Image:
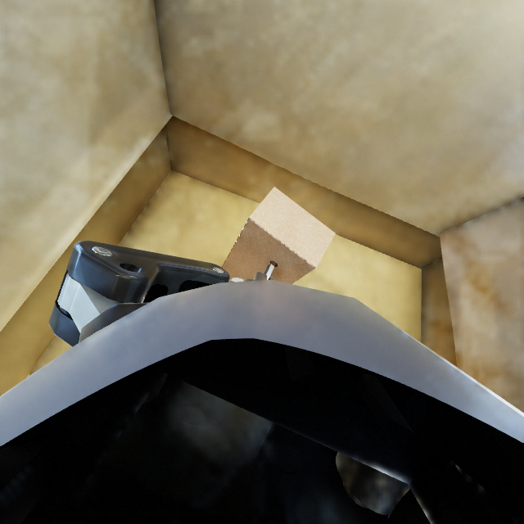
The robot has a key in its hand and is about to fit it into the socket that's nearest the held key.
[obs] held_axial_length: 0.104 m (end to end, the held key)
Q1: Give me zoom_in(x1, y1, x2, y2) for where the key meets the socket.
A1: zoom_in(220, 220, 320, 320)
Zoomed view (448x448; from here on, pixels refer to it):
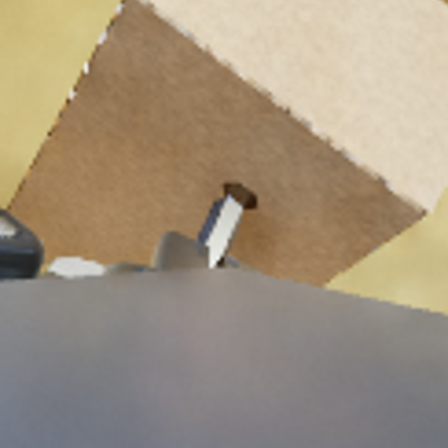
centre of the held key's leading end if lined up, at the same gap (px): (228, 213)
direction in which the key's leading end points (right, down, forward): [0.33, -0.68, 0.65]
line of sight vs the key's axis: 50°
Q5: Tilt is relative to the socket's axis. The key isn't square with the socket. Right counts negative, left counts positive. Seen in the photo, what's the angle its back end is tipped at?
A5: -8°
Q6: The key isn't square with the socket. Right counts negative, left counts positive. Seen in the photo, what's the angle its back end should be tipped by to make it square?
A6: 8°
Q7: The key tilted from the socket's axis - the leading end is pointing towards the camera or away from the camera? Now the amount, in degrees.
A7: Can't tell exactly from this view: somewhere between 1° away and 30° away. A closer look or another angle would help.
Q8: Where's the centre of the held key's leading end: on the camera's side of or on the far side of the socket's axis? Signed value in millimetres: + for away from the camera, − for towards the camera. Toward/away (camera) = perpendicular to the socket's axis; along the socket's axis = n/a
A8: -1.6
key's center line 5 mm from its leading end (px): (219, 230)
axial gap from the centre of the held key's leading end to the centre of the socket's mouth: 3.9 mm
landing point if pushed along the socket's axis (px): (241, 190)
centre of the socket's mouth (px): (240, 195)
